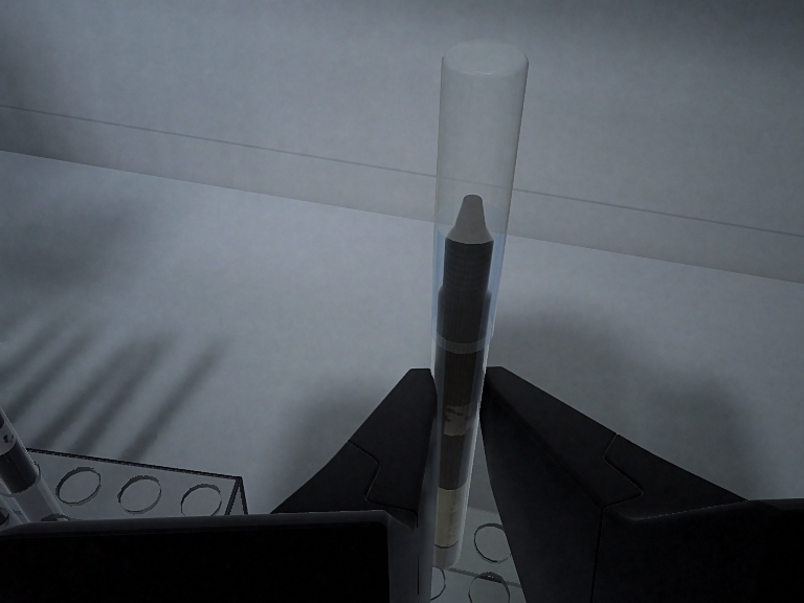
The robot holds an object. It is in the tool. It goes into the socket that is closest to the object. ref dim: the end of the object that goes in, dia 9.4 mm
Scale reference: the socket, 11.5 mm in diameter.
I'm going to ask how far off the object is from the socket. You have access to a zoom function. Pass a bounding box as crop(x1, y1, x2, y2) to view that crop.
crop(370, 450, 520, 600)
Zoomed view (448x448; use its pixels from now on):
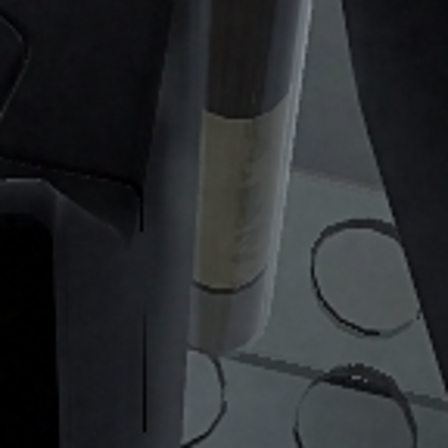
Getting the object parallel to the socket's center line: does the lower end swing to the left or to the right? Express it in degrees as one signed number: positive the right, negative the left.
-5
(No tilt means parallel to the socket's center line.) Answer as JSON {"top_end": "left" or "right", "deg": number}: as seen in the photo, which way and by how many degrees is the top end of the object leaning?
{"top_end": "left", "deg": 5}
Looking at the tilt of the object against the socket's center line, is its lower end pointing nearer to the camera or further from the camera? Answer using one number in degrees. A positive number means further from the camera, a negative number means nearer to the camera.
2
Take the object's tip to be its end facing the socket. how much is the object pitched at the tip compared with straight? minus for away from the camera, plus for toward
-2°
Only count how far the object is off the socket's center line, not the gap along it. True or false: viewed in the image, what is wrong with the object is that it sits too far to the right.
True
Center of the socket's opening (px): (164, 382)
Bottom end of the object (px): (216, 305)
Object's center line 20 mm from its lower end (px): (225, 200)
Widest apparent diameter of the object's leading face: 110 px
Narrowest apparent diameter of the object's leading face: 103 px
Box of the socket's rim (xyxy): [105, 322, 224, 445]
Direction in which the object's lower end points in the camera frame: [0.01, 0.72, 0.70]
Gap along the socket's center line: 18.3 mm
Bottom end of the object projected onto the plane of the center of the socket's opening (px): (192, 388)
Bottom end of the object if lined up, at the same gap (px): (186, 298)
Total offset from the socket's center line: 2.7 mm
